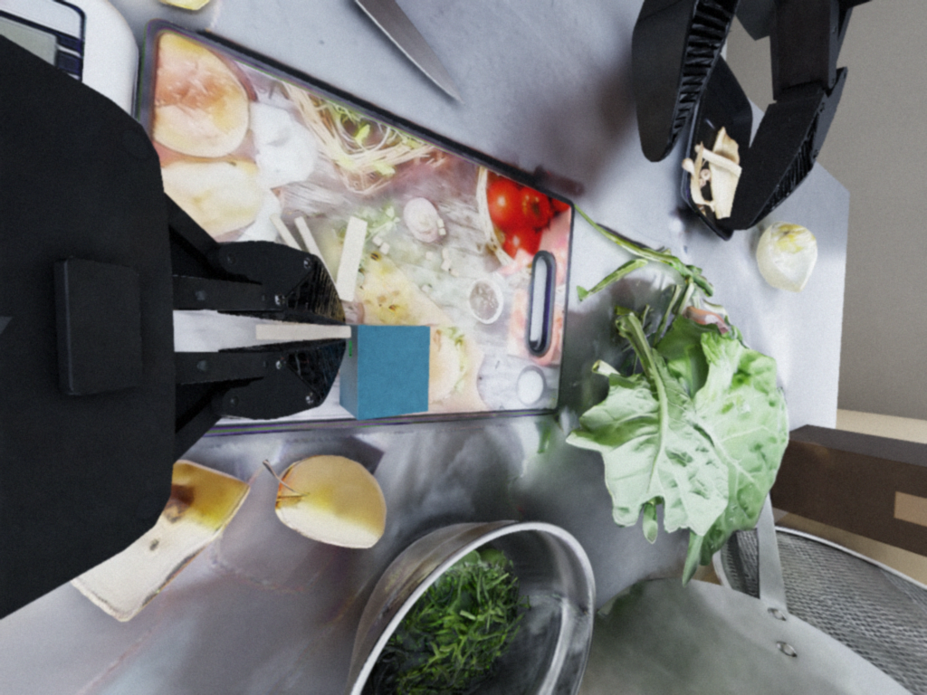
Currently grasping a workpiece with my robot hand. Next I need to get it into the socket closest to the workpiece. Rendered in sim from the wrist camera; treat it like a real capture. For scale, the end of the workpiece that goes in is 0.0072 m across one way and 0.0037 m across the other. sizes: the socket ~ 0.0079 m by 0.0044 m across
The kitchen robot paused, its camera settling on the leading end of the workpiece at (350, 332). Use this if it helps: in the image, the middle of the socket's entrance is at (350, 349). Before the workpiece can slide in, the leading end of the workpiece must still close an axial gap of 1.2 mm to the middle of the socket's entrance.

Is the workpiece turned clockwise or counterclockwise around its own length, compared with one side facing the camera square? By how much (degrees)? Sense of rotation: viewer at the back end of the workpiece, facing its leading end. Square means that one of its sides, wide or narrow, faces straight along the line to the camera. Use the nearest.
Can't tell exactly from this view: somewhere between 16° clockwise and 20° counterclockwise. I'd look again from closer, or from another side.
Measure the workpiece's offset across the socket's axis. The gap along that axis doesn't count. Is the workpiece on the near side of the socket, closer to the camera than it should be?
Yes
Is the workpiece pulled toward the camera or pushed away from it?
pulled
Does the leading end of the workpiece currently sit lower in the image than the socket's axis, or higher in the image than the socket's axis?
higher
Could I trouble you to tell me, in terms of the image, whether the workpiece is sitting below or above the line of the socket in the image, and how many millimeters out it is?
Above, 9.7 mm
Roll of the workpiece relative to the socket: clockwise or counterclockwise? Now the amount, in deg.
Hard to tell from this view: somewhere between 19° clockwise and 18° counterclockwise. I'd look again from closer, or from another side.
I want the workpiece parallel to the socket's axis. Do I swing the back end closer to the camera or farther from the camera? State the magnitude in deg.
3° closer
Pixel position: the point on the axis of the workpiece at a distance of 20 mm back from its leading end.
(312, 332)
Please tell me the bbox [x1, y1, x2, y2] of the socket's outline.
[349, 341, 351, 356]
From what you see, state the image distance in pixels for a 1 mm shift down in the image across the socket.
1.7
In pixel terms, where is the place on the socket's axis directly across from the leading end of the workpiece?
(348, 349)
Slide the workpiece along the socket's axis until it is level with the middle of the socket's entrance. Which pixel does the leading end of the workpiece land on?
(352, 332)
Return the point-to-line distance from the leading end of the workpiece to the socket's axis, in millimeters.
10.8
